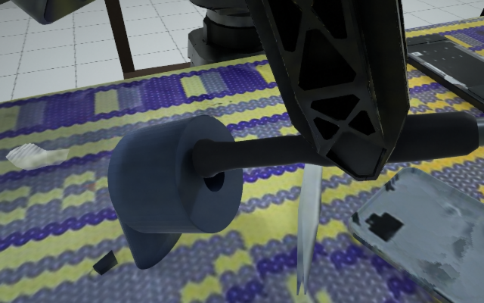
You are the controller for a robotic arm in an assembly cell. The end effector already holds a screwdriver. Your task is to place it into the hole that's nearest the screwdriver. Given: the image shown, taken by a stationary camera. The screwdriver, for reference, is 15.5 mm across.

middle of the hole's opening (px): (214, 172)
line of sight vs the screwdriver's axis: 55°
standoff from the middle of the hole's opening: 3 mm
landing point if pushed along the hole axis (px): (196, 159)
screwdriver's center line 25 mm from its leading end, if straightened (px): (257, 151)
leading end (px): (202, 158)
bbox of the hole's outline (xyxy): [202, 154, 224, 191]
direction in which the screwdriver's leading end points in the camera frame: [-0.88, 0.09, 0.47]
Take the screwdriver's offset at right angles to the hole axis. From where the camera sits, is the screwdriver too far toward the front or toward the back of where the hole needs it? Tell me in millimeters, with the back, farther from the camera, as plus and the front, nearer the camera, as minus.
-11 mm
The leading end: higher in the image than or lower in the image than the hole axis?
higher
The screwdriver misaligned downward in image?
No
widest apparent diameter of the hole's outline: 38 px
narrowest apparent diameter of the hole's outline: 22 px
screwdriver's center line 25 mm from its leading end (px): (258, 152)
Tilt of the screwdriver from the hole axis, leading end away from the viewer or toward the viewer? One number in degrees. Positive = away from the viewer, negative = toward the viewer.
-1
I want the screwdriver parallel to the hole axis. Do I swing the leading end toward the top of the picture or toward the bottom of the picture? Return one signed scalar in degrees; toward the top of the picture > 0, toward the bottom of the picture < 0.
-2
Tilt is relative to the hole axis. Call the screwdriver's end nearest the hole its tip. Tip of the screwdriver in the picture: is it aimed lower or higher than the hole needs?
higher
